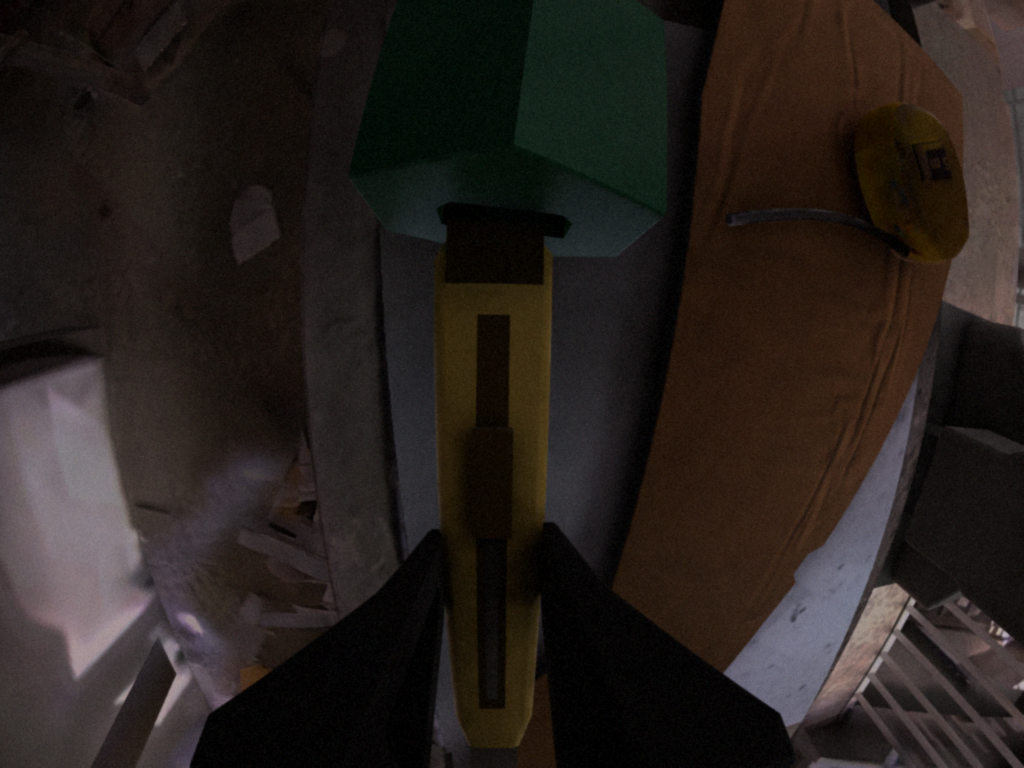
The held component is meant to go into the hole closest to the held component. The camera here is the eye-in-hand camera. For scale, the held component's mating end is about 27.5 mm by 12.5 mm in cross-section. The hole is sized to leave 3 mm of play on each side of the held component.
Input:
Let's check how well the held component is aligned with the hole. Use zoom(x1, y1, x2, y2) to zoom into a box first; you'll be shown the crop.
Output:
zoom(110, 10, 740, 640)
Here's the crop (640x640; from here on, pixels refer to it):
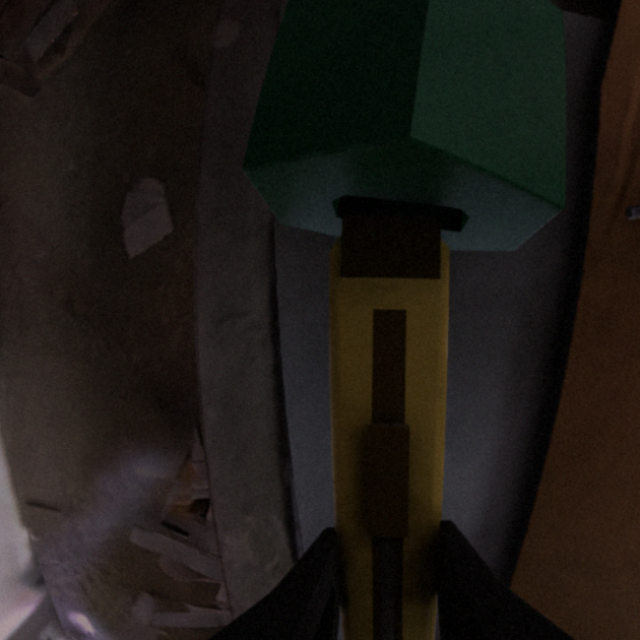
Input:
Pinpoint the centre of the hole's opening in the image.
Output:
[400, 213]
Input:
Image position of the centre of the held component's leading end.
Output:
[391, 222]
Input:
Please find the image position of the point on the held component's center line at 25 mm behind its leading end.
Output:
[389, 327]
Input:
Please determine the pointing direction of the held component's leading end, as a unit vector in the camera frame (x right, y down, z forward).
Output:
[0.01, -1.00, -0.04]
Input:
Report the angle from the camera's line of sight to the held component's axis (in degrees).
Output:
73
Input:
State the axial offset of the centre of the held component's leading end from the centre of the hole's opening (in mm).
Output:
4.1
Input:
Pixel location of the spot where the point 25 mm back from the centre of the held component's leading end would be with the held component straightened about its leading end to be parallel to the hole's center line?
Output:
[378, 326]
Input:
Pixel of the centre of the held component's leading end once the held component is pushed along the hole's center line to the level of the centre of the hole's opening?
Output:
[393, 206]
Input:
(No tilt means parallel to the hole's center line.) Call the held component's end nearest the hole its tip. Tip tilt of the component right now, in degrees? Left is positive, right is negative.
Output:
+6°
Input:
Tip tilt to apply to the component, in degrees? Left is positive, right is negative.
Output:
-6°
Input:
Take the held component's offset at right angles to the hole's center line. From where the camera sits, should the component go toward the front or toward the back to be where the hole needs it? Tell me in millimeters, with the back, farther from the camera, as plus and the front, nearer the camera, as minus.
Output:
+4.3 mm
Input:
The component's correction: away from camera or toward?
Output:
Away from the camera.
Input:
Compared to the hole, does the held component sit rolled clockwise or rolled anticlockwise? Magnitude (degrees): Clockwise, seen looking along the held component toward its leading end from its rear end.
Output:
0°
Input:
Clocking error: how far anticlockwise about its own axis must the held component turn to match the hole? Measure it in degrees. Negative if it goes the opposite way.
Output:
0
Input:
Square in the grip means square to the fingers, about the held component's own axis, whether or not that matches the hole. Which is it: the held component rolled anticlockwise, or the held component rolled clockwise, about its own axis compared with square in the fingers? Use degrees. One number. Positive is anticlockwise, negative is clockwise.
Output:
-1
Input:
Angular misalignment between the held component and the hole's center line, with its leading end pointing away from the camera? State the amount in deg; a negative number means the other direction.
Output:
0
